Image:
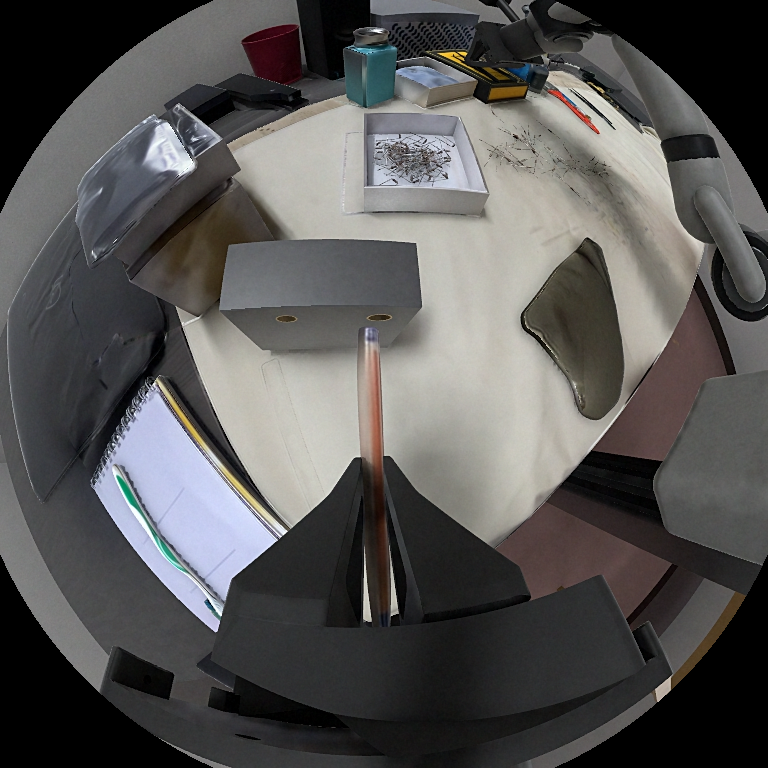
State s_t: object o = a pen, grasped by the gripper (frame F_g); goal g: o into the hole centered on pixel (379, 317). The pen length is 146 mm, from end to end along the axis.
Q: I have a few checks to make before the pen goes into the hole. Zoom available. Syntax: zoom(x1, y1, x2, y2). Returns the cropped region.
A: zoom(260, 260, 450, 450)
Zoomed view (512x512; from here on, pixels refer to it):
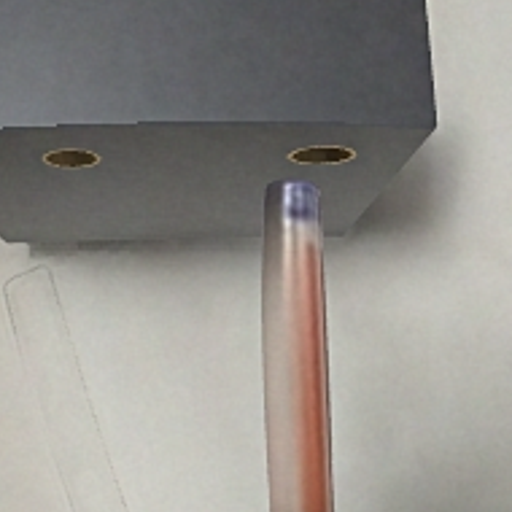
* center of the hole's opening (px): (322,155)
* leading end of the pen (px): (291,189)
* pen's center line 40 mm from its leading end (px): (299,427)
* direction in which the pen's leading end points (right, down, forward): [-0.04, -0.97, 0.26]
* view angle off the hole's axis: 72°
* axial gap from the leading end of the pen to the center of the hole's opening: 1.14 cm
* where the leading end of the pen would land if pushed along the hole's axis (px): (289,126)
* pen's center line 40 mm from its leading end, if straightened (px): (300,429)
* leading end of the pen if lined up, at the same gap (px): (324,212)
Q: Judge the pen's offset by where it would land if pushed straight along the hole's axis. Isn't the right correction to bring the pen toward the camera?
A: No
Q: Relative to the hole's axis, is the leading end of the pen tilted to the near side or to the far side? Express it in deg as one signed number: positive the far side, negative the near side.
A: 10
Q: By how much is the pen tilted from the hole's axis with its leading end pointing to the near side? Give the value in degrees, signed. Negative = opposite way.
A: -10
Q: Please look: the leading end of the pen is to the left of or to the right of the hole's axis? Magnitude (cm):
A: left, 0.56 cm
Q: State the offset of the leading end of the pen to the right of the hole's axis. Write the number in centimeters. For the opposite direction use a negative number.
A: -0.56
